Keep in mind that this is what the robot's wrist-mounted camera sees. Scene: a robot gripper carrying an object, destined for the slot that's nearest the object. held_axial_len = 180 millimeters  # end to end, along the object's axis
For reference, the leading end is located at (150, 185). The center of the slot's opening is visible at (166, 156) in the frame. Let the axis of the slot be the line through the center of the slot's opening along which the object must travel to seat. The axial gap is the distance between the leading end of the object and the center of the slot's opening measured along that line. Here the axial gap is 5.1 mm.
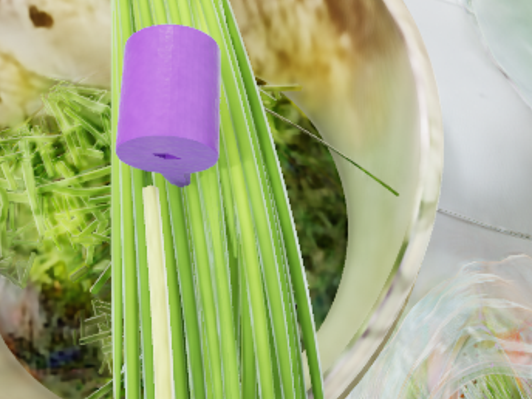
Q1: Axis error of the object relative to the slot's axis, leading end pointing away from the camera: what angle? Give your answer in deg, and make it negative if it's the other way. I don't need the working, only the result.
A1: +5

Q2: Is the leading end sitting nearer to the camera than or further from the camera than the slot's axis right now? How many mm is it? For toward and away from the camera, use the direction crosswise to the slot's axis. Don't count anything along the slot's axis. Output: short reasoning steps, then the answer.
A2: Leading end at (150, 185), slot at (166, 156)
Gap along the axis ≈ 5.1 mm
Pushed straight in, it lands at (151, 166)
Its miss has a component of 11.5 px further from the camera
Scale that way ≈ 1.46 px/mm
Offset = 11.5 / 1.46 = 7.9 mm
So: Further, 7.9 mm

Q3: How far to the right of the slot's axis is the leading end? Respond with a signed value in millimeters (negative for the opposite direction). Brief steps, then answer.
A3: Leading end at (150, 185), slot at (166, 156)
Gap along the axis ≈ 5.1 mm
Pushed straight in, it lands at (151, 166)
Its miss has a component of 14.7 px to the left
Scale that way ≈ 4.04 px/mm
Offset = 14.7 / 4.04 = 3.6 mm
So: -3.6

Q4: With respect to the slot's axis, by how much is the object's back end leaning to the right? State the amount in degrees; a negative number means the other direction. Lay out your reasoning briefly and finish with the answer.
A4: Leading end at (150, 185)
50 mm back along its center line: (159, 383)
If it were straight, that would be at (135, 382)
The difference has a component of 23.0 px to the right
At about 4.14 px/mm, that's 23.0 / 4.14 = 5.6 mm
Its back end leans asin(5.6 / 50) = 6° that way, so its leading end points to the left
So: +6

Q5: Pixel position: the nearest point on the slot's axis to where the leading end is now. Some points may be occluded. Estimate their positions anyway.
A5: (165, 175)
